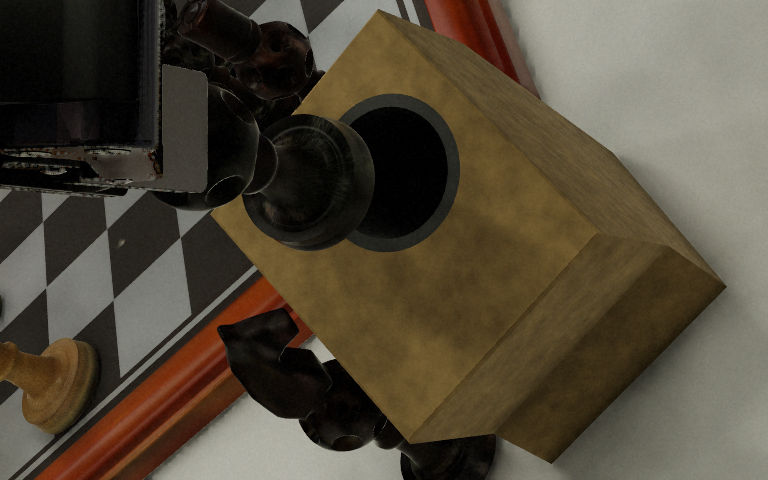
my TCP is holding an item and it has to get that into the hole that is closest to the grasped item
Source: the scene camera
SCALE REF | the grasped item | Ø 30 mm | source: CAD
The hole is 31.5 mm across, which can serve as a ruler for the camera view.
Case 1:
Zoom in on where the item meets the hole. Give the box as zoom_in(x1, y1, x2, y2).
zoom_in(140, 30, 470, 360)
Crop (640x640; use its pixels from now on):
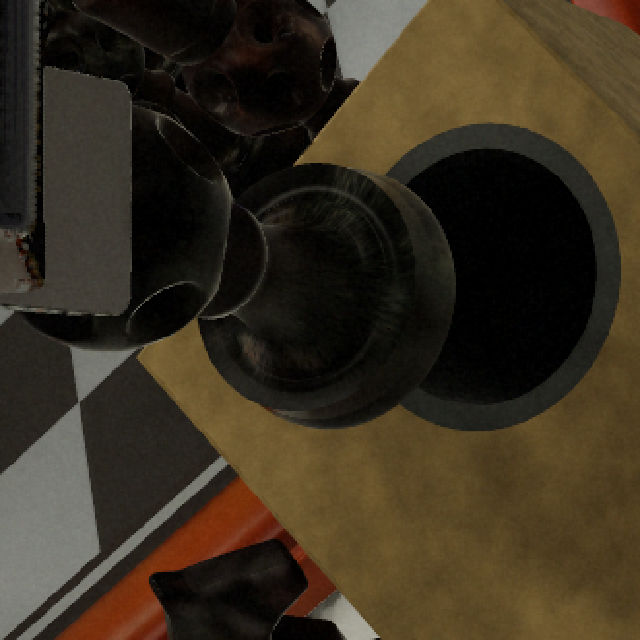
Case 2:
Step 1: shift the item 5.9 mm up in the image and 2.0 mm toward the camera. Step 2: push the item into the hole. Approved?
No. Tilt the item's tail end 5° down in the image, pivoting on its leading end. Then make that move, and guide it straight in.
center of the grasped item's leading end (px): [342, 300]
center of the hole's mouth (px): [479, 276]
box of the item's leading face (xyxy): [230, 172, 458, 430]
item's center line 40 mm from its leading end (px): [154, 230]
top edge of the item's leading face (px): [373, 173]
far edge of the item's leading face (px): [233, 279]
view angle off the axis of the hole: 28°
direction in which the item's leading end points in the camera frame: [0.45, 0.15, 0.88]
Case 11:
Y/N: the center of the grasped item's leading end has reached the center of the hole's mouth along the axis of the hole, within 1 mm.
no
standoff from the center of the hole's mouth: 28.2 mm
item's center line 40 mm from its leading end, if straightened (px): [150, 266]
